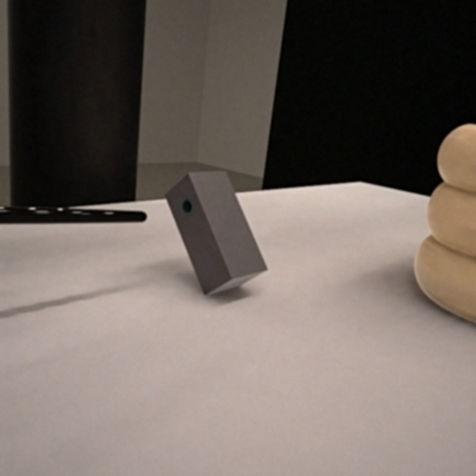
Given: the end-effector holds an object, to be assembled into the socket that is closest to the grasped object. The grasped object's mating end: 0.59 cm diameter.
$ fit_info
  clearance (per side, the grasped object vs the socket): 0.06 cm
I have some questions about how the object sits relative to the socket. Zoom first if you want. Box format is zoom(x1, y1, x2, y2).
zoom(70, 130, 220, 280)
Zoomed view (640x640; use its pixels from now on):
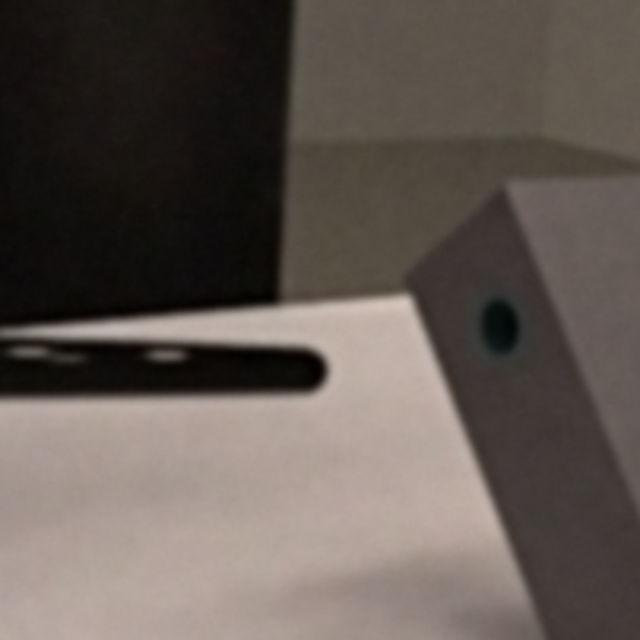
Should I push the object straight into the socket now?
Not yet. Tilt the object's back end 6 deg toward the bottom of the picture, pivoting on its leading end. Move the object 3 mm toward the top of the picture and 2 mm to the far side. Then push it straight in.
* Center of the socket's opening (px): (499, 327)
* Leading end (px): (324, 371)
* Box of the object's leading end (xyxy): [311, 349, 337, 393]
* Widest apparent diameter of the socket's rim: 59 px
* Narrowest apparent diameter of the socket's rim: 38 px
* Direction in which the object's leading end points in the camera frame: [0.67, -0.02, 0.75]
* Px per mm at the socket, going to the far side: 5.5
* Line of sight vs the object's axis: 52 deg
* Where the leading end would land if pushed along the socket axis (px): (512, 349)
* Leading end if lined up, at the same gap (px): (311, 346)
